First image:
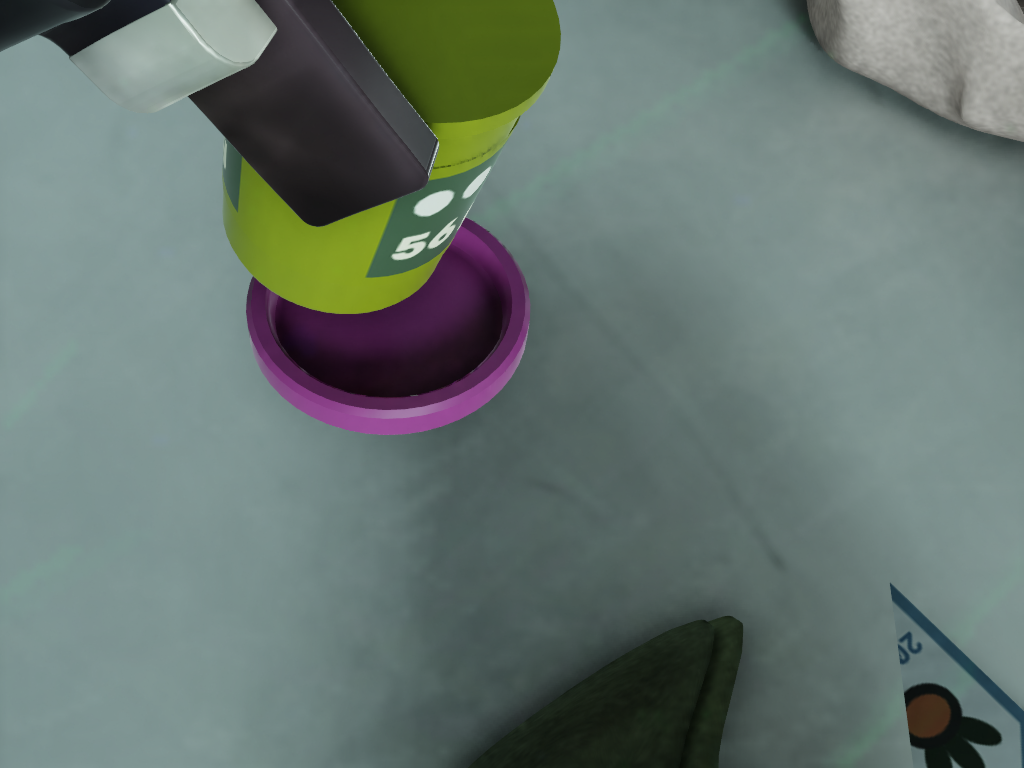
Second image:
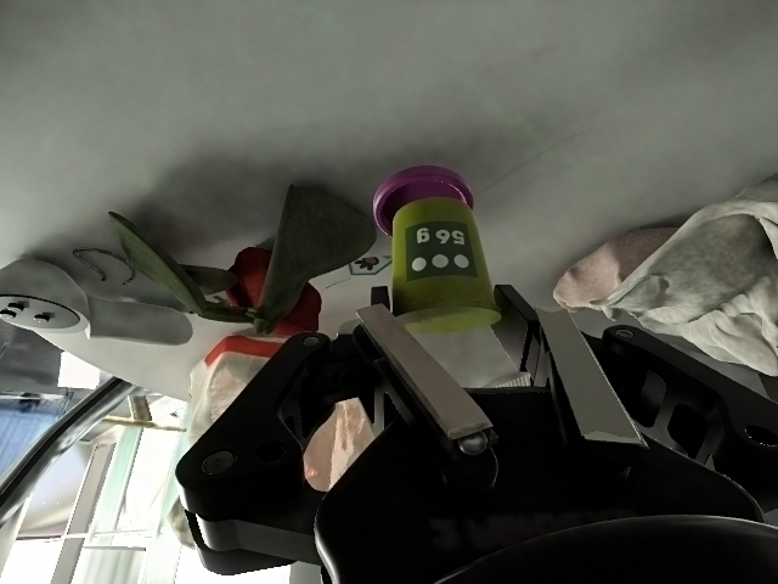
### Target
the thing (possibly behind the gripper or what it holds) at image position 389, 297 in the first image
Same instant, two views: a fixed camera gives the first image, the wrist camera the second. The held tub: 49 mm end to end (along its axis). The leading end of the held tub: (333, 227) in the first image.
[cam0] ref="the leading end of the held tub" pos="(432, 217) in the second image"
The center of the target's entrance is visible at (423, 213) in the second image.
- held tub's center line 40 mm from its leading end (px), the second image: (438, 300)
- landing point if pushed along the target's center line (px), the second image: (430, 198)
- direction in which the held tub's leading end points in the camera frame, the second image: [-0.03, -0.95, 0.31]
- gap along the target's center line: 12.4 mm
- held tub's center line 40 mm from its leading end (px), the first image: (382, 53)
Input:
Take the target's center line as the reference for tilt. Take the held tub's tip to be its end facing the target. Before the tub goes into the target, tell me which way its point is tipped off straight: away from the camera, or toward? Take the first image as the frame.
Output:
Away
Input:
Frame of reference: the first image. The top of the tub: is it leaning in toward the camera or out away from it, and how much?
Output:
In toward the camera, 4 degrees
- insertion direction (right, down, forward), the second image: [-0.03, -0.86, 0.52]
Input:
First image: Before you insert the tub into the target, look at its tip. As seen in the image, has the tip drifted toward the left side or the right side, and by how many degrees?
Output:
The left side, 13 degrees
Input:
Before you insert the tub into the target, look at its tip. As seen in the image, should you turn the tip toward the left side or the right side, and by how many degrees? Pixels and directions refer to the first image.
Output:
The right side, 13 degrees
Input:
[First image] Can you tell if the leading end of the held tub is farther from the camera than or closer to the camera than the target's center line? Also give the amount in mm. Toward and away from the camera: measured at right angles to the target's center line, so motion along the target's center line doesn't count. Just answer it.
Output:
farther, 5.7 mm
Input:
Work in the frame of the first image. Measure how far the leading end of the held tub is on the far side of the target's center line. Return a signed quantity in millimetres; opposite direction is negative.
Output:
5.7
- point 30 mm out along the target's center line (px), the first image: (387, 175)
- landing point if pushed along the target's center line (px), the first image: (337, 274)
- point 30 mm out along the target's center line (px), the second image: (428, 262)
